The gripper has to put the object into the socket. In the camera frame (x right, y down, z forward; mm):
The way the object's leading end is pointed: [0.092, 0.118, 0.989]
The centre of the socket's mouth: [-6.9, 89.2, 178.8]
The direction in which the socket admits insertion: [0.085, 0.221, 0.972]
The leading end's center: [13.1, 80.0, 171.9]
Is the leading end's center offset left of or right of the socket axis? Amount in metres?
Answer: 0.021 m right
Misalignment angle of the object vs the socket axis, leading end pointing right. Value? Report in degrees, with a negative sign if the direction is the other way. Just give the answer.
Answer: 0
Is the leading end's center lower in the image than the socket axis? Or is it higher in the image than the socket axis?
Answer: higher
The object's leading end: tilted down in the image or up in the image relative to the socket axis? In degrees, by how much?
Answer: 6° up
